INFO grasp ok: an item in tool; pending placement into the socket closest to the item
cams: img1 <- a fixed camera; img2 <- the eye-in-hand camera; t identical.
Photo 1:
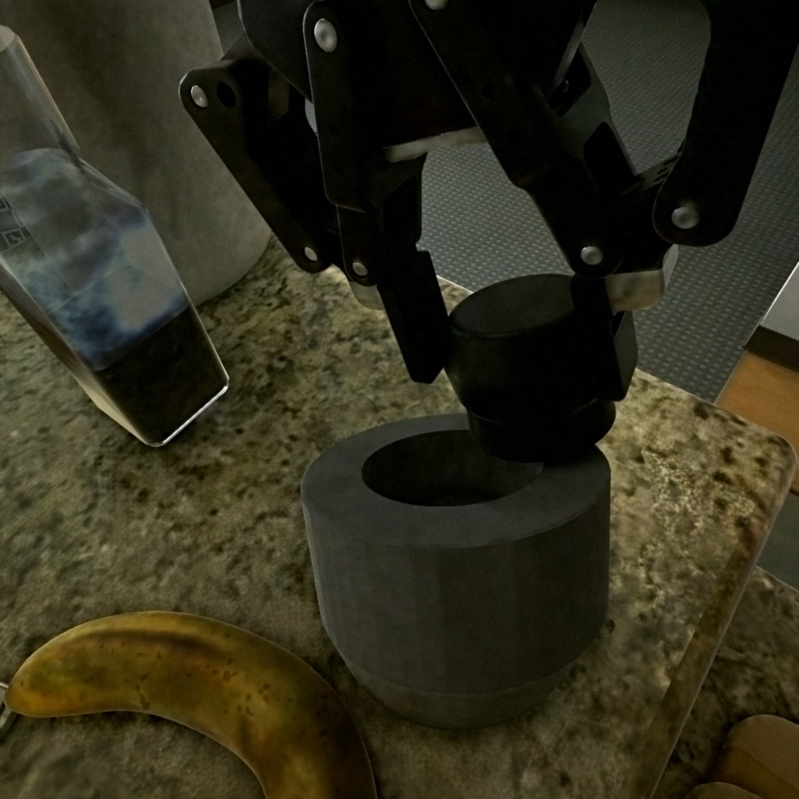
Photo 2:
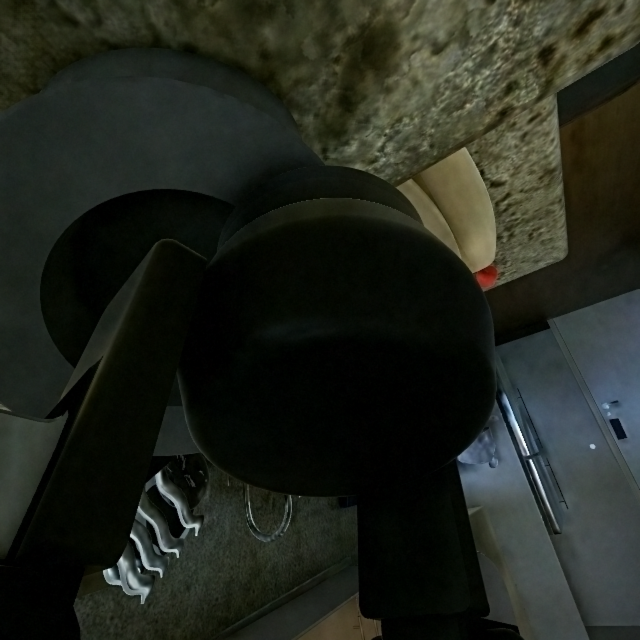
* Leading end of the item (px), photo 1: (539, 417)
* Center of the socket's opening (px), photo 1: (450, 462)
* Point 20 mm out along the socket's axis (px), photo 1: (445, 402)
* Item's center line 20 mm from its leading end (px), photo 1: (530, 366)
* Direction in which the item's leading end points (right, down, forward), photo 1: [0.28, 0.82, 0.49]
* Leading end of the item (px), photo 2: (323, 271)
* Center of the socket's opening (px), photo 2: (182, 313)
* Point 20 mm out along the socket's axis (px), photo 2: (179, 361)
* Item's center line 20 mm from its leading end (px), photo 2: (330, 330)
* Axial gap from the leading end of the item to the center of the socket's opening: 7.6 mm
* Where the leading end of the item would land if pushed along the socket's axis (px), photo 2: (314, 259)
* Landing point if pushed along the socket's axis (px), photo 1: (540, 438)

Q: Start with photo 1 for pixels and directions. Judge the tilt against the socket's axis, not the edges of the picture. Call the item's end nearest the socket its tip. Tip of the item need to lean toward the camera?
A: Yes

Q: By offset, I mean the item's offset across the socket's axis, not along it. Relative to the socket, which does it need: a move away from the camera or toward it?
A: toward

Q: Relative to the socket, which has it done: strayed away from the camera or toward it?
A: away

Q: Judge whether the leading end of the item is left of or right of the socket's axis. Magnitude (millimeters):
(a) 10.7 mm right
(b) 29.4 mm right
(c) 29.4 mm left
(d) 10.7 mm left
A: b

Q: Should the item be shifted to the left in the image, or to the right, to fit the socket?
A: It should be shifted to the left.

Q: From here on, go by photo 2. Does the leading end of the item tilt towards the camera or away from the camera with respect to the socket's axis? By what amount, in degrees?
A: 10.0° towards

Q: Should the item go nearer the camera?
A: No
